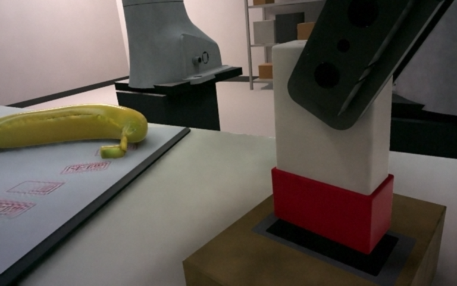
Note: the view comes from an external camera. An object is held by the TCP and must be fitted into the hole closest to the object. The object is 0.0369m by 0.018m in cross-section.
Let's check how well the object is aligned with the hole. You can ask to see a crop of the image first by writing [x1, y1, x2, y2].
[237, 66, 457, 286]
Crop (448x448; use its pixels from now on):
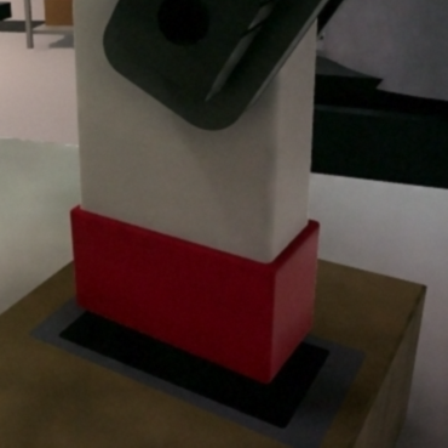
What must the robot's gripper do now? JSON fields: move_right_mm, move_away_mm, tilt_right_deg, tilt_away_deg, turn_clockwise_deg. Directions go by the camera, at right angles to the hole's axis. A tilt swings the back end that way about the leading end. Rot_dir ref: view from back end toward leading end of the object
{"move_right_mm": 0.1, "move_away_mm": -0.2, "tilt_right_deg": 1, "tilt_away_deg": 2, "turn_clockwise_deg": -3}
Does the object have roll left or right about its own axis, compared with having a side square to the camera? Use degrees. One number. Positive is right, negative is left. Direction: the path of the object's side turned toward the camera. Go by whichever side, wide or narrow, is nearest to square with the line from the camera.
-29
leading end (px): [187, 316]
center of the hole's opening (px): [187, 343]
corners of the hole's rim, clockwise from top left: [56, 336], [119, 282], [331, 350], [284, 430]
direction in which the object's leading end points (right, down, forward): [0.11, 0.92, 0.37]
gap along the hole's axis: 6 mm
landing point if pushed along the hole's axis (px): [187, 342]
